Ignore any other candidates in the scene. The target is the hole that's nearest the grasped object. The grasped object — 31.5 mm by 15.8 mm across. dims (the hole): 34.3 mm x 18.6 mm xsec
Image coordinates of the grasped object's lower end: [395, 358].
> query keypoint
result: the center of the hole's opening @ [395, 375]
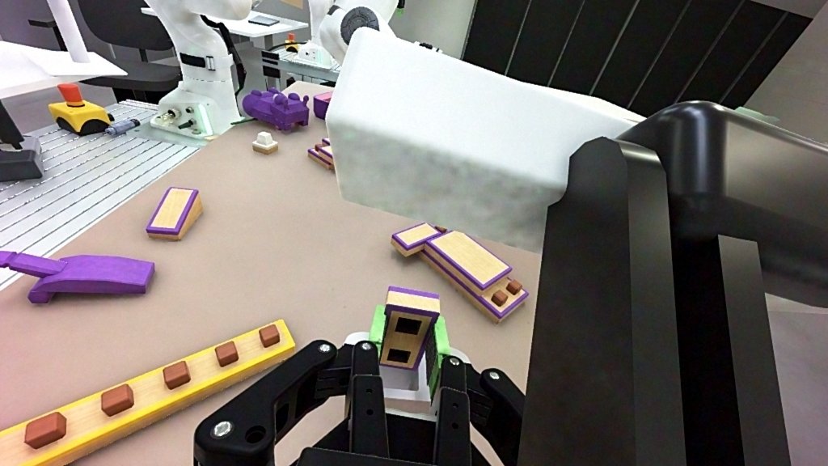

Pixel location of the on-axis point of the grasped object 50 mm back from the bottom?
[409, 313]
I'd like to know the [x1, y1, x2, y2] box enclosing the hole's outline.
[369, 361, 418, 391]
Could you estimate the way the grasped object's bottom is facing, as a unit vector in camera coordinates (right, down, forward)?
[-0.21, 0.79, 0.58]
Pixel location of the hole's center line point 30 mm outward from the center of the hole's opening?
[402, 352]
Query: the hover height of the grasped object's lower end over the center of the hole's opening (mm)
12.5 mm
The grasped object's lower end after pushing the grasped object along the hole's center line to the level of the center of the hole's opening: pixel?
[393, 367]
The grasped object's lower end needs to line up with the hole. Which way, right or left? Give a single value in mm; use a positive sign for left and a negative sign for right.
-3.3
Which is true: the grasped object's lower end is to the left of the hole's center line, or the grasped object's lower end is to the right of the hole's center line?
Left
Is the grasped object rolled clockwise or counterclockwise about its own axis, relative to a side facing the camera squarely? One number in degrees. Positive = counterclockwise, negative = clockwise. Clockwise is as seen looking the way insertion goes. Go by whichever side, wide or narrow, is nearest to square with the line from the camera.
11
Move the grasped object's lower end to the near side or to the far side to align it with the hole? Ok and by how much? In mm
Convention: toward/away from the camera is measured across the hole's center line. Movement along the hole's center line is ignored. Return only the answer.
Near side, 5.5 mm
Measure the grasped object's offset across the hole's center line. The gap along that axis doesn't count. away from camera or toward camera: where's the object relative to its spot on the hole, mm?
away from camera, 5.5 mm
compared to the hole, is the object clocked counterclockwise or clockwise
clockwise
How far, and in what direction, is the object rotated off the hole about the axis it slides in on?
3 degrees clockwise
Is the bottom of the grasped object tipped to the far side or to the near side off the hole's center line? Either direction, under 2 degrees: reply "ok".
ok
